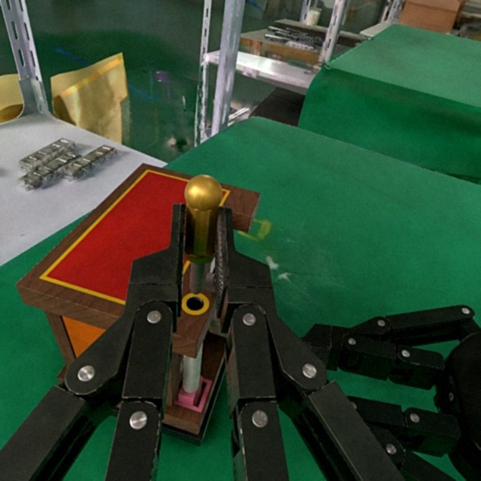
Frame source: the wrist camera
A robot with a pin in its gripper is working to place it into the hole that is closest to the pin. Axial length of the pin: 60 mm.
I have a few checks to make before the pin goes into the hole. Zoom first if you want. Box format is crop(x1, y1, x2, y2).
crop(140, 220, 240, 320)
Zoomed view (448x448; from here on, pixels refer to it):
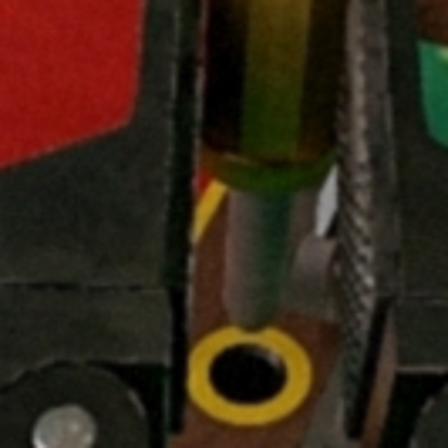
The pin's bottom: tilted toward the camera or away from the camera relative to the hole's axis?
toward
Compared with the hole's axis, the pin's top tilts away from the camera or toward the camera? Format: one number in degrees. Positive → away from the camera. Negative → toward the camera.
+2
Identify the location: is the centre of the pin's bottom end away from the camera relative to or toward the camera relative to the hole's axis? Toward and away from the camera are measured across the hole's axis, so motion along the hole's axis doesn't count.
away
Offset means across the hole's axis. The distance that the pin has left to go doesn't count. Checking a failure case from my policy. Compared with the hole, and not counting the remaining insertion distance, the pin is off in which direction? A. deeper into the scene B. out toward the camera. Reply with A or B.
A
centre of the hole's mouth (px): [248, 373]
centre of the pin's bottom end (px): [251, 320]
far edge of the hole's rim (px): [250, 345]
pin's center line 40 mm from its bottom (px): [276, 9]
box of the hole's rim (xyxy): [213, 346, 283, 401]
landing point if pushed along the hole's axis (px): [249, 354]
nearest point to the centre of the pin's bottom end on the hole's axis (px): [250, 339]
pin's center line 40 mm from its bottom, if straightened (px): [269, 19]
